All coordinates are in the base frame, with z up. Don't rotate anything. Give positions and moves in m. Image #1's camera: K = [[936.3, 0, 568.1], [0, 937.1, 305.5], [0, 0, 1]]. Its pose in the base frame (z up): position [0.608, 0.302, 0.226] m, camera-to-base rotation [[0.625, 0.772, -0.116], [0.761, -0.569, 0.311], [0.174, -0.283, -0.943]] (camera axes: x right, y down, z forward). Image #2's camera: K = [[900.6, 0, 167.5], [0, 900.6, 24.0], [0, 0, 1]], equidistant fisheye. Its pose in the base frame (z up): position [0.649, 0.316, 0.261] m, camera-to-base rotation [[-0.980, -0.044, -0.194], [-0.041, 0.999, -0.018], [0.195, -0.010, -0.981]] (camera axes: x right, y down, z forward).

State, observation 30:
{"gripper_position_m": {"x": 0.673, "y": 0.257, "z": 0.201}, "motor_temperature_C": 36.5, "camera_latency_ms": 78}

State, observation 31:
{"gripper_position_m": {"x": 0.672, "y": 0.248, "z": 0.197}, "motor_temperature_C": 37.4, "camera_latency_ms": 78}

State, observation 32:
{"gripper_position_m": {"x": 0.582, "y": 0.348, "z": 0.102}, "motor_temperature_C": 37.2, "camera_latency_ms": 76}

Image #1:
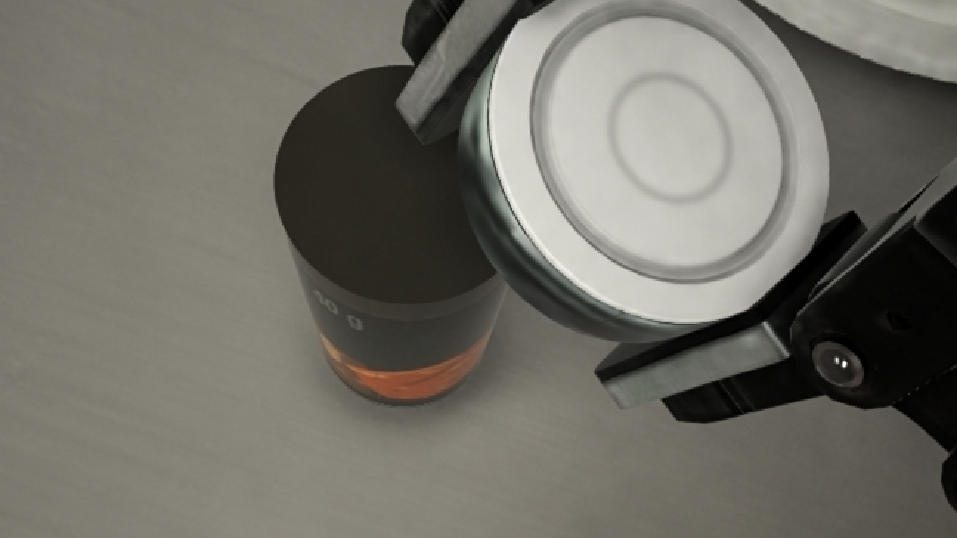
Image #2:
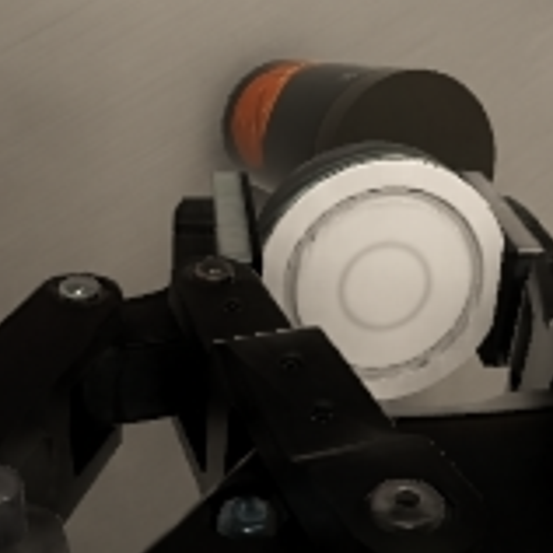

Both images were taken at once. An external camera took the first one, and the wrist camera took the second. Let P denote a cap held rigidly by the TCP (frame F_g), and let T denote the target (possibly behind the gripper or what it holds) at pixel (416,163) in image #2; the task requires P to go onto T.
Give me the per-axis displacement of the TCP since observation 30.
{"x": -0.091, "y": 0.091, "z": -0.099}

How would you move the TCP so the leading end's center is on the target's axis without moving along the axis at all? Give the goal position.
{"x": 0.556, "y": 0.337, "z": 0.102}
